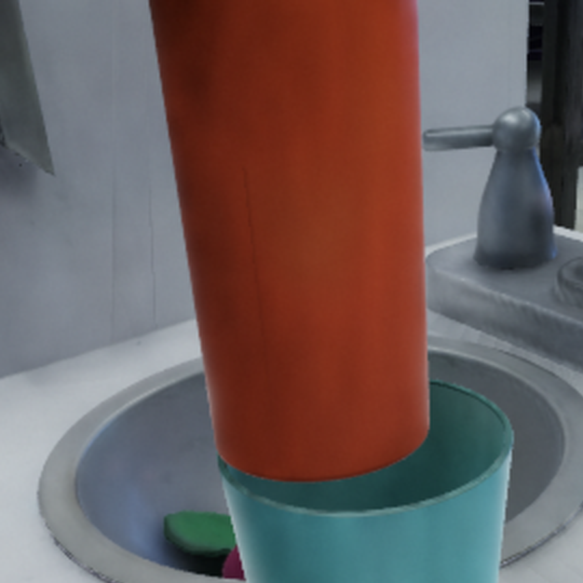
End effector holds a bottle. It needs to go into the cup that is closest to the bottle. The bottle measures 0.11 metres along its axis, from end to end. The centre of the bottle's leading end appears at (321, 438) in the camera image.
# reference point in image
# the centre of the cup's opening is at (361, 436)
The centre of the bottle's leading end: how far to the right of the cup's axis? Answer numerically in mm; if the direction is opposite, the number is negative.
-6.4

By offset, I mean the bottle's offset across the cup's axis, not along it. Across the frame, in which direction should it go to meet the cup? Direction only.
right

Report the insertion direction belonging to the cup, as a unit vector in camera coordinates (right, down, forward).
[0.12, 0.82, 0.55]

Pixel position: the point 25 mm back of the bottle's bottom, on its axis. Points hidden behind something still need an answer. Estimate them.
(307, 281)

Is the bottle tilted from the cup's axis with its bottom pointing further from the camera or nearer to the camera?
nearer

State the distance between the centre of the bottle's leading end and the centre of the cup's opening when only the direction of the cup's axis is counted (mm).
1.7

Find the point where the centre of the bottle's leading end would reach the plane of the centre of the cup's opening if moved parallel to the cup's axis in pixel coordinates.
(322, 448)

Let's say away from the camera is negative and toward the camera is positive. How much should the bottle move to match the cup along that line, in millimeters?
-2.7 mm

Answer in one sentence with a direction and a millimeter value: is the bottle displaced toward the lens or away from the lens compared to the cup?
It is displaced 2.7 mm toward the lens.

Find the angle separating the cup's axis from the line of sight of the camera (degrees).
62

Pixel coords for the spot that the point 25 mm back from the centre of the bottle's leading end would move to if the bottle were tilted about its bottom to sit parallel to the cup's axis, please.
(307, 285)

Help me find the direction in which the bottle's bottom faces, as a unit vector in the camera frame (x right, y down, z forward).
[0.11, 0.86, 0.49]

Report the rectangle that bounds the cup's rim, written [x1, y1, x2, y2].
[224, 377, 504, 510]

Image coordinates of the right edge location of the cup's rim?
(503, 423)

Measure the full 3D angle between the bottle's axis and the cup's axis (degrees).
4
